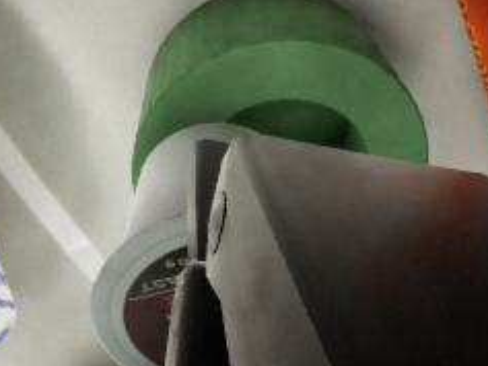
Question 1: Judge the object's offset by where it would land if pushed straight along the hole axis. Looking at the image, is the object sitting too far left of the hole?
Yes
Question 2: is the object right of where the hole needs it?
no
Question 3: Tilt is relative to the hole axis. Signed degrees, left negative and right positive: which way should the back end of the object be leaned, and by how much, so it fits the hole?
-2.2°
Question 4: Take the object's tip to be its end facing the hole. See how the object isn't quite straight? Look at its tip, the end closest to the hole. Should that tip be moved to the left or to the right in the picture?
Right
